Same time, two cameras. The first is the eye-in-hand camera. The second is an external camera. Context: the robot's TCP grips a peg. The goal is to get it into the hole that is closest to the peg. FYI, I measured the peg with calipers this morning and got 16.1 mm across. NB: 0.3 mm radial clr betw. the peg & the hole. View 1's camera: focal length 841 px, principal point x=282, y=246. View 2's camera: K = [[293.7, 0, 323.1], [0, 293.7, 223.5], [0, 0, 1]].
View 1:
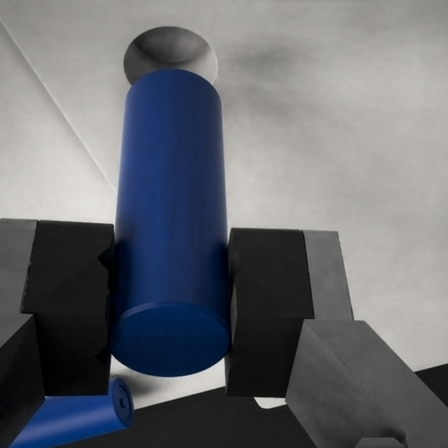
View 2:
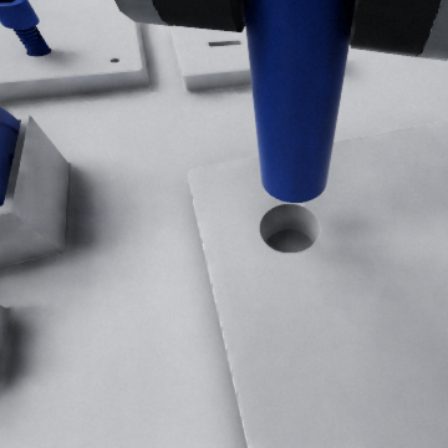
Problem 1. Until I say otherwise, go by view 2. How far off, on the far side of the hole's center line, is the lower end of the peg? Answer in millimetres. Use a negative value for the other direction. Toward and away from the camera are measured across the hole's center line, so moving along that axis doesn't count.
3.3
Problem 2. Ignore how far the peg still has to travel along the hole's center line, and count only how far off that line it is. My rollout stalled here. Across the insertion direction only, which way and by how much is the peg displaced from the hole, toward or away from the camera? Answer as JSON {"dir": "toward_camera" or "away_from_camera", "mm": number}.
{"dir": "away_from_camera", "mm": 3.3}
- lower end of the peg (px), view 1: x=173, y=107
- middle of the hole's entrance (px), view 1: x=170, y=67
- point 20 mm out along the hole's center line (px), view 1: x=170, y=137
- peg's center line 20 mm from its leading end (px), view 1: x=172, y=188
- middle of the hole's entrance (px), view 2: x=290, y=226
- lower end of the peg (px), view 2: x=294, y=179
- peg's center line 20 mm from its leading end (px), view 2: x=296, y=105
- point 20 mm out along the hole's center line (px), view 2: x=291, y=177
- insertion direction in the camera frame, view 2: [-0.11, 0.58, 0.81]
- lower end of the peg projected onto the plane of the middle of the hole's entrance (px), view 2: x=292, y=217
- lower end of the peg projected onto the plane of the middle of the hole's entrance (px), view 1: x=173, y=51
